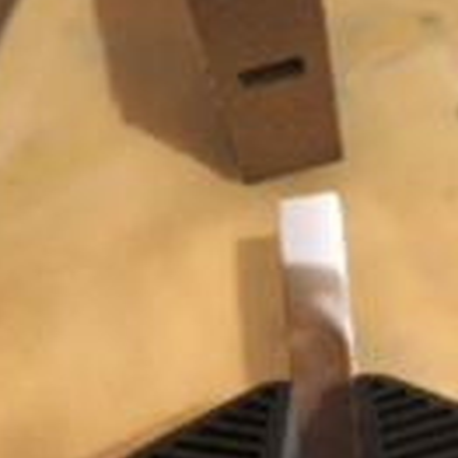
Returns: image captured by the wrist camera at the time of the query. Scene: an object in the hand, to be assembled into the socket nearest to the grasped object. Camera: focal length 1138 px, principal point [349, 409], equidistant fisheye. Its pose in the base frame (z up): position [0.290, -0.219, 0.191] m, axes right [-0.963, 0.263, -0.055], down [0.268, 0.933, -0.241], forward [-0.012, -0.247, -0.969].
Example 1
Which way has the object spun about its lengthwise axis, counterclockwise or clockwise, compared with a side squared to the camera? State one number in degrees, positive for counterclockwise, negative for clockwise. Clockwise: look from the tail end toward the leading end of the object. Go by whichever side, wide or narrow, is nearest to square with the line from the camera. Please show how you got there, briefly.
Across its leading end, its midline runs from [278, 206] to [337, 196]
Square to the camera, that would run from [277, 204] to [338, 199]
So it's rolled about 10° counterclockwise
So: +10
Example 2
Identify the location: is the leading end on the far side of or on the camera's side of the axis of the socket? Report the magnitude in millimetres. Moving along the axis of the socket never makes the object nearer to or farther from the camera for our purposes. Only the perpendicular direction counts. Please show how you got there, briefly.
Leading end at [307, 201], socket at [271, 73]
Gap along the axis ≈ 20.4 mm
Pushed straight in, it lands at [276, 93]
Its miss has a component of 20.2 px away from the camera
Scale that way ≈ 3.2 px/mm
Offset = 20.2 / 3.2 = 6.3 mm
So: far side, 6.3 mm
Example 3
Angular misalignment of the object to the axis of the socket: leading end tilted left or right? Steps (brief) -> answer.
Leading end at [307, 201]
30 mm back along its center line: [324, 387]
If it were straight, that would be at [359, 381]
The difference has a component of 35.0 px left
At about 6.83 px/mm, that's 35.0 / 6.83 = 5.1 mm
Its tail end leans asin(5.1 / 30) = 10° that way, so its leading end points right
So: right
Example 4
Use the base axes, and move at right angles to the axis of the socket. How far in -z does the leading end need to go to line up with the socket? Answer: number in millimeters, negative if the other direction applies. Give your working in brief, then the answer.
Move right ≈ 0.0 mm, along [-1.00, 0.00, 0.03]
Move away from the camera ≈ -6.3 mm, along [-0.03, 0.00, -1.00]
z: 0.0 × 0.03 + -6.3 × -1.0 = 6.3 mm
So: -6.3
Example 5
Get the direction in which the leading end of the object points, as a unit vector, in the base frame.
[-0.17, -0.99, 0.00]
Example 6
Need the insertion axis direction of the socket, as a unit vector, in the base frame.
[0.00, -1.00, 0.00]
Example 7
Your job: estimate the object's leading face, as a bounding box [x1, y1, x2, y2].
[275, 191, 340, 212]
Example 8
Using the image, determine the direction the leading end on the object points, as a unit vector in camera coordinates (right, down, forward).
[-0.09, -0.97, 0.24]
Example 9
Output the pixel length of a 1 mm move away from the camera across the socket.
3.3
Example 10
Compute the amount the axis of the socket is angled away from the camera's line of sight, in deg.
58 deg
